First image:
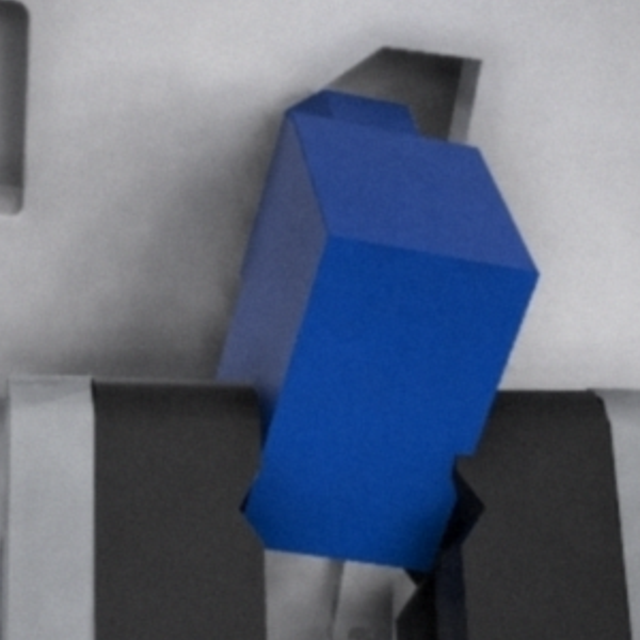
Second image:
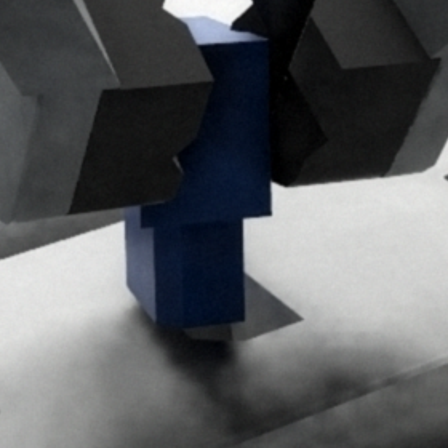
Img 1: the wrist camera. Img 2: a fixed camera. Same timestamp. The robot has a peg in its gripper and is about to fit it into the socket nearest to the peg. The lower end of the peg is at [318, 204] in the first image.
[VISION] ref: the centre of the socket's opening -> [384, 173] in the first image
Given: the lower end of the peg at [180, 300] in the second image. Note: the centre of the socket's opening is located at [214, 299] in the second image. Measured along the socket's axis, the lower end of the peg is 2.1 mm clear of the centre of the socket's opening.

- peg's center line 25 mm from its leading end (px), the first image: [378, 400]
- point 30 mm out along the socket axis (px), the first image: [372, 447]
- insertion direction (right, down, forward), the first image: [0.07, -0.61, 0.79]
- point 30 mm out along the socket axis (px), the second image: [169, 12]
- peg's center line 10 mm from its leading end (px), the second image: [177, 199]
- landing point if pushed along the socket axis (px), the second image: [184, 319]
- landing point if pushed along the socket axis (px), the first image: [319, 188]

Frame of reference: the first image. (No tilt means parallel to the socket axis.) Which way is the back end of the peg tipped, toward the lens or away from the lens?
Toward the lens

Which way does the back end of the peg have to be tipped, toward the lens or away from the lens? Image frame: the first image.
Away from the lens

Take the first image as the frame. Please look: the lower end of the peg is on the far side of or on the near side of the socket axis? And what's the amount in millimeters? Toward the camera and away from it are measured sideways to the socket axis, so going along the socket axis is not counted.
far side, 1.5 mm

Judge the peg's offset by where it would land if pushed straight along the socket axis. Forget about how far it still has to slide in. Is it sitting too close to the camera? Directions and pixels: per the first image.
No

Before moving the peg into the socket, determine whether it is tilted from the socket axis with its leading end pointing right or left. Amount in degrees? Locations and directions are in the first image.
left, 10°

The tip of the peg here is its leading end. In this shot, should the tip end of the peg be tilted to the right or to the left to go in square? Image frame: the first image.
It should be tilted to the right.

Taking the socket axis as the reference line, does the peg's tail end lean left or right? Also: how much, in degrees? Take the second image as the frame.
right, 7°

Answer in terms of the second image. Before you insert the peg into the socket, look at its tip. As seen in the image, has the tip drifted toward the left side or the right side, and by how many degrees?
The left side, 7 degrees
